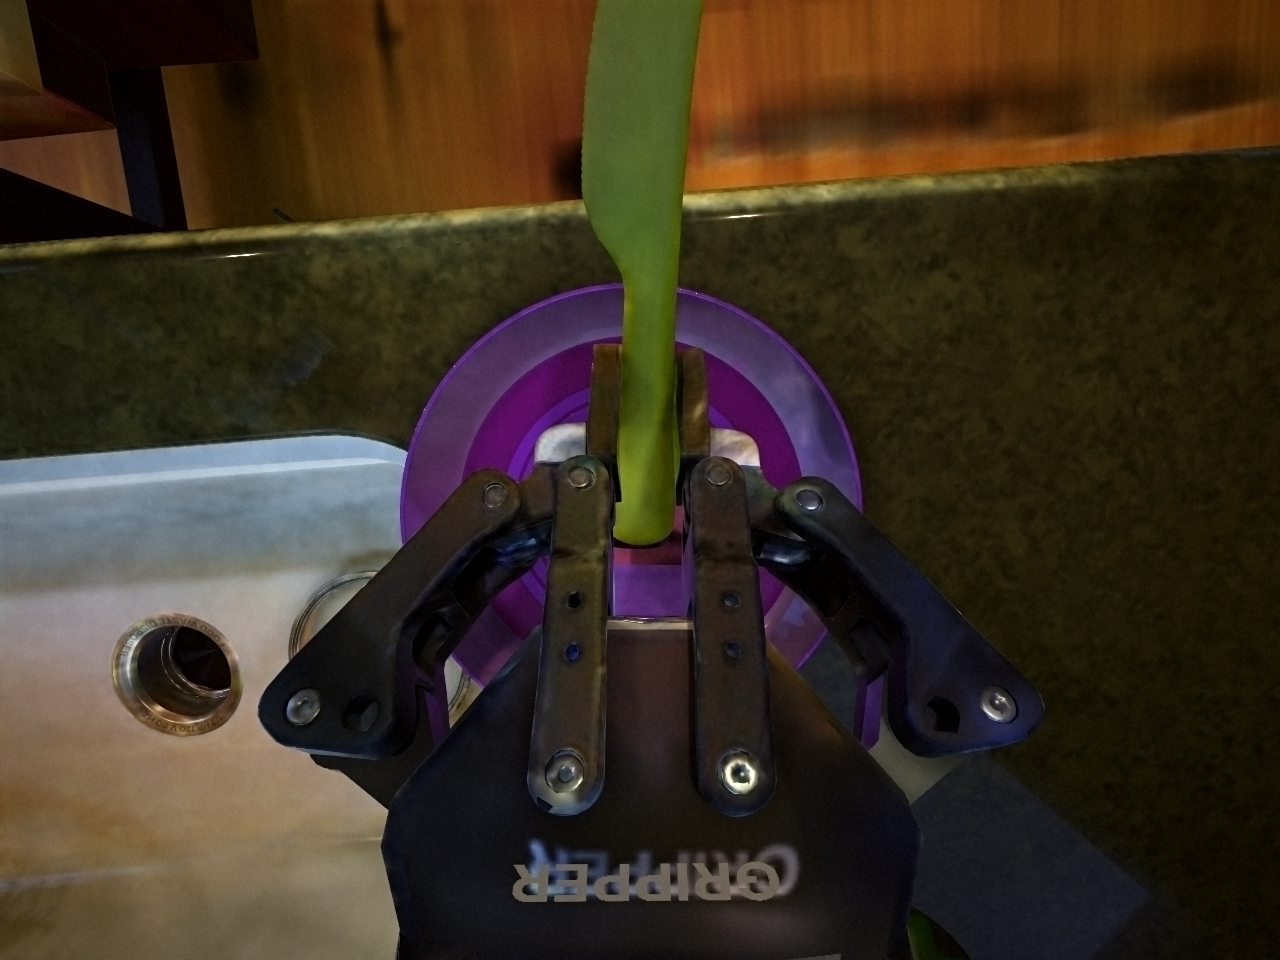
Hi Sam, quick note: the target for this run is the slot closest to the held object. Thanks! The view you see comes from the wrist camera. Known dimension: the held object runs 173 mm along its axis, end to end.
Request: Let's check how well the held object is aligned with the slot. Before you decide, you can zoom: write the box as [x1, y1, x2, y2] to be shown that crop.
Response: [520, 370, 780, 630]
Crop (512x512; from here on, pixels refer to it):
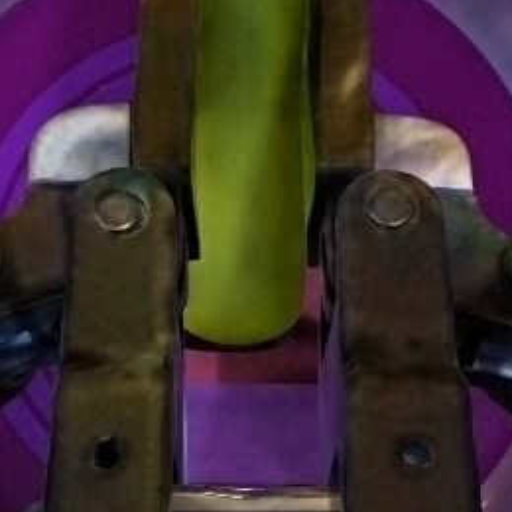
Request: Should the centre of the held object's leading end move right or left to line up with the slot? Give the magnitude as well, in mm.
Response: left, 1.9 mm
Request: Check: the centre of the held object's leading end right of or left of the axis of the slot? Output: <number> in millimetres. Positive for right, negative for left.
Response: 1.9
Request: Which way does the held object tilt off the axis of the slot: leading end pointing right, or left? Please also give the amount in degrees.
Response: left, 0.9°
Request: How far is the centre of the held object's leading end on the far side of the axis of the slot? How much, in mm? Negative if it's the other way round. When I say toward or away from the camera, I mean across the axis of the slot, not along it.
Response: -2.8
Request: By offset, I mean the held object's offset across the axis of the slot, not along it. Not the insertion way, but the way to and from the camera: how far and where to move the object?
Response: 2.8 mm farther from the camera
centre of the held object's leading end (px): [234, 339]
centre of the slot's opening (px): [224, 328]
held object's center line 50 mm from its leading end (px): [246, 101]
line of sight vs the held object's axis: 44.3°
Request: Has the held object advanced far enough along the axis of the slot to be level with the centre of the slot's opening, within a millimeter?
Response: yes
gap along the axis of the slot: 0.2 mm
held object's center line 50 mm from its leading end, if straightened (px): [241, 104]
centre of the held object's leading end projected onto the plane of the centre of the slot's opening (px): [234, 340]
